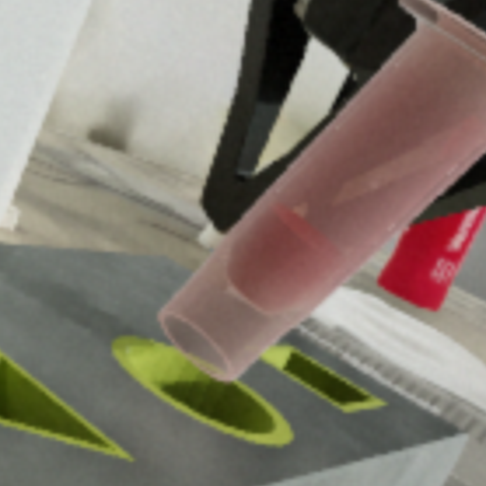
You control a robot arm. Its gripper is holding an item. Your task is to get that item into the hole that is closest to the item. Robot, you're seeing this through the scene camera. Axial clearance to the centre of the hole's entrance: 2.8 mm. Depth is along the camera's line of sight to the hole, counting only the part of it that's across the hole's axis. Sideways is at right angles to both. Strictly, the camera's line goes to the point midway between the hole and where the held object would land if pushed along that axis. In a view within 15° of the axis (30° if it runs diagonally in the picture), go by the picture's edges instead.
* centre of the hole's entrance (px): (199, 386)
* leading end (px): (196, 344)
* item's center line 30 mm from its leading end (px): (467, 73)
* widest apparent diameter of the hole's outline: 166 px
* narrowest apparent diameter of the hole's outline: 45 px
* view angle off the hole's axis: 73°
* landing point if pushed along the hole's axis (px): (182, 373)

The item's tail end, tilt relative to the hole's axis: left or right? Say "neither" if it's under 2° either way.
right

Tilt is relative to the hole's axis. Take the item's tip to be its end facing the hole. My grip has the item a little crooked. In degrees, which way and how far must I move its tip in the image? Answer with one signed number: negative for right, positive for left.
-17°

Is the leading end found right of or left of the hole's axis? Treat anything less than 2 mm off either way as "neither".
neither

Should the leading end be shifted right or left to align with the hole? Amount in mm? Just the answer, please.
right, 2 mm
